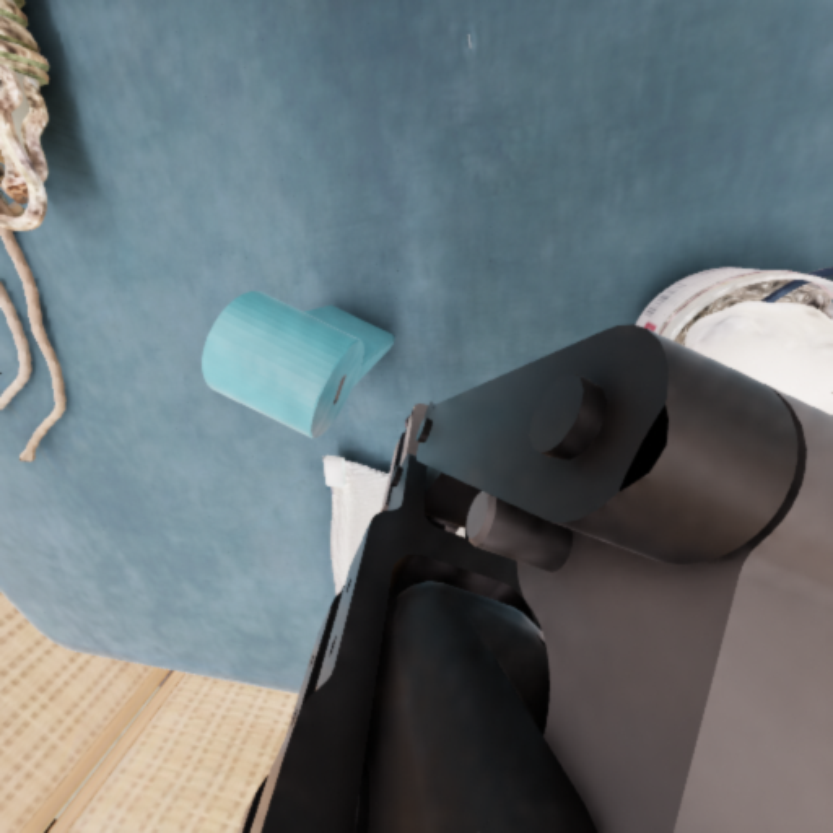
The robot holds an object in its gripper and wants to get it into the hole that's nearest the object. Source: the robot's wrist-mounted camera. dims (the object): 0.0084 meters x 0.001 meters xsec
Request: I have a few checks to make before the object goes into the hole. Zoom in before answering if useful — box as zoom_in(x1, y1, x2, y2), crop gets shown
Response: zoom_in(290, 330, 460, 500)
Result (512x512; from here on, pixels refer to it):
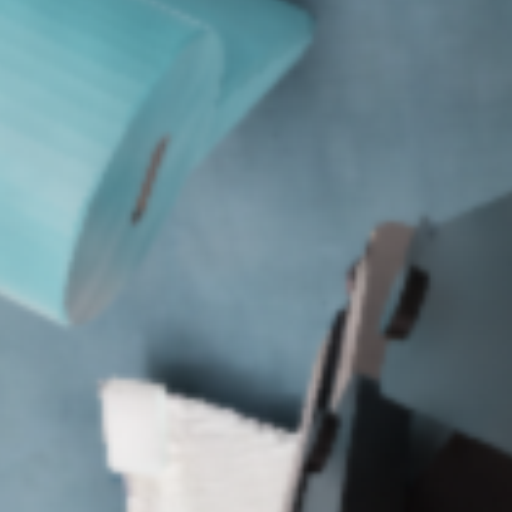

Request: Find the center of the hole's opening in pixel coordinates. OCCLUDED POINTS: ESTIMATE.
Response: [149, 181]

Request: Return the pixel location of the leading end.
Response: [349, 270]

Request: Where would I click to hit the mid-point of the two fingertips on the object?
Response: [429, 345]

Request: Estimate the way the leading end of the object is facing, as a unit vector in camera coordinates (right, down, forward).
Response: [-0.90, -0.43, 0.02]

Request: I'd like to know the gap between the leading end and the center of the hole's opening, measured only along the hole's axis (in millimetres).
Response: 25.2 mm

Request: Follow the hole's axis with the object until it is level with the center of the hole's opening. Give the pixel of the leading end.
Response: [164, 179]

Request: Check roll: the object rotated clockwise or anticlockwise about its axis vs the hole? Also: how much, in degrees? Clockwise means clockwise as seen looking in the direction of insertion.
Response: Can't tell exactly from this view: somewhere between 28° clockwise and 5° anticlockwise. I'd look again from closer, or from another side.

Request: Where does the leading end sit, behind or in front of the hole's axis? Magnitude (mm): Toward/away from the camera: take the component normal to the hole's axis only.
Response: Unclear from this view: somewhere between 3.0 mm in front and 8.0 mm behind. A closer look or another angle would help.
